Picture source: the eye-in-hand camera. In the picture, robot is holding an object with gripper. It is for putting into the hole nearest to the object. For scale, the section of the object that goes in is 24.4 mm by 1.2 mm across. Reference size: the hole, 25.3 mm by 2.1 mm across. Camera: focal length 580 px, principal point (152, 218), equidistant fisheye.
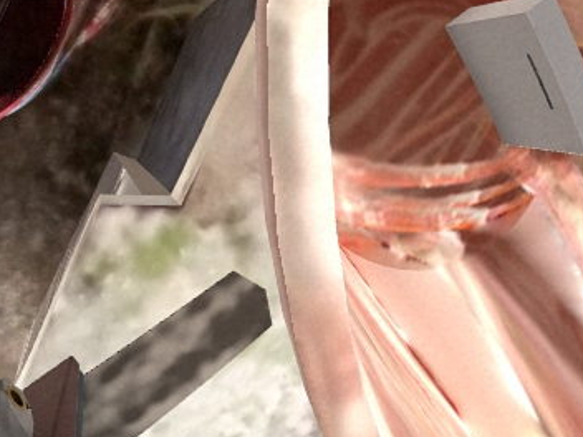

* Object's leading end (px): (265, 288)
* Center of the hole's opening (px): (540, 82)
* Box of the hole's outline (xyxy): [525, 53, 554, 109]
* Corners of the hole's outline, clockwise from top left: (525, 54), (529, 53), (554, 109), (550, 109)
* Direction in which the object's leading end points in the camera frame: [0.79, -0.60, 0.07]
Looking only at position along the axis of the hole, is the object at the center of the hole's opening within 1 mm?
No
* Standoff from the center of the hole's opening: 137.0 mm
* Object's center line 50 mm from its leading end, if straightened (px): (143, 376)
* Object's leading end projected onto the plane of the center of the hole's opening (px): (533, 68)
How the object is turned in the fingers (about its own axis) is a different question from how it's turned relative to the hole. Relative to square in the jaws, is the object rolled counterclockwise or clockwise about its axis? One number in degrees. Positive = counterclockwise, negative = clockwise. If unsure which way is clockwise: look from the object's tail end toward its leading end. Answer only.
0
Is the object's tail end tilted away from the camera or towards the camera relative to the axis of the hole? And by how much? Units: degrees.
Towards, 5°
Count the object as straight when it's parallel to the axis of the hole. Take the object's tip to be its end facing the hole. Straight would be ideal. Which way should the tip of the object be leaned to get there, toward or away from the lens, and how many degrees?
Toward the lens, 5°
